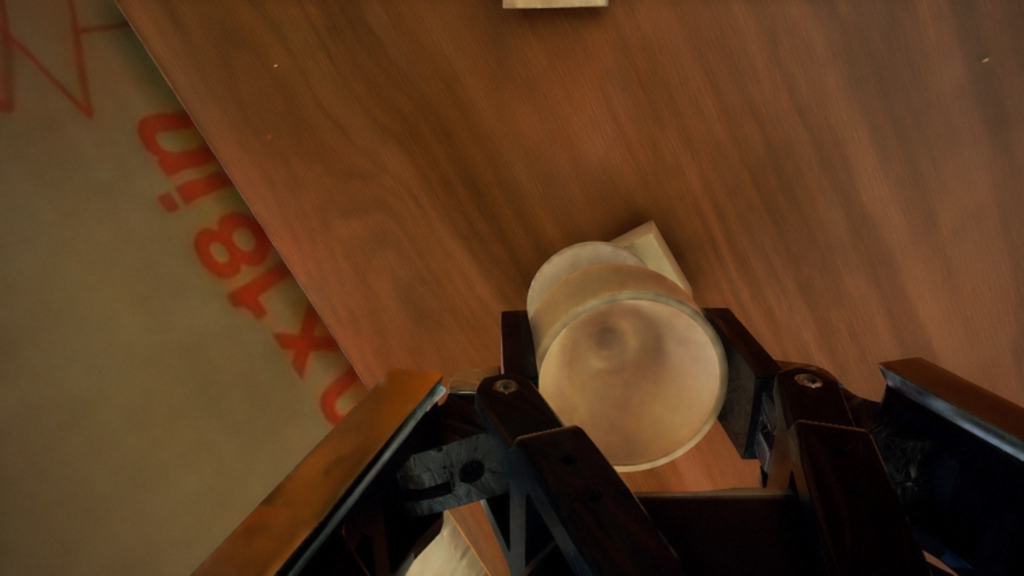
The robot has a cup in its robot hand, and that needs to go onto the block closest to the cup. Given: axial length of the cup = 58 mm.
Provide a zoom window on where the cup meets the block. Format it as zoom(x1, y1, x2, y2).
zoom(450, 160, 760, 470)
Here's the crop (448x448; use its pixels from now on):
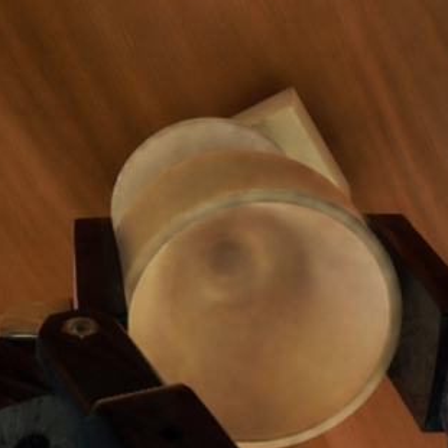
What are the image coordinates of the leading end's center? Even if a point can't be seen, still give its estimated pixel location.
(205,208)
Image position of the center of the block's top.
(264,188)
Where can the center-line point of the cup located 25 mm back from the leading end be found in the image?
(224,250)
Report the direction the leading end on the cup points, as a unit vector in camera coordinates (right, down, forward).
[-0.03, -0.31, 0.95]
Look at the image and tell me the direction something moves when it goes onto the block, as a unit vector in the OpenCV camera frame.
[0.20, -0.39, 0.90]
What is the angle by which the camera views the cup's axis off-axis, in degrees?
21
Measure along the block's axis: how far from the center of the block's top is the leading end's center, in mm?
10 mm
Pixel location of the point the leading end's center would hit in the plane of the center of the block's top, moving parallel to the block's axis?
(208,189)
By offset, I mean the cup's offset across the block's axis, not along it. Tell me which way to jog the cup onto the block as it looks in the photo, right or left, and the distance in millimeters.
Right, 12 millimeters
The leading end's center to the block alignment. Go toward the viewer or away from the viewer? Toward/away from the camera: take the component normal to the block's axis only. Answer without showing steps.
Toward
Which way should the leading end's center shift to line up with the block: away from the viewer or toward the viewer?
Toward
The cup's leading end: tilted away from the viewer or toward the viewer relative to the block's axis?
Away
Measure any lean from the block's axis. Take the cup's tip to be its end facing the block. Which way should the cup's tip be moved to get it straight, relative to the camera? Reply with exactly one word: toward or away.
toward
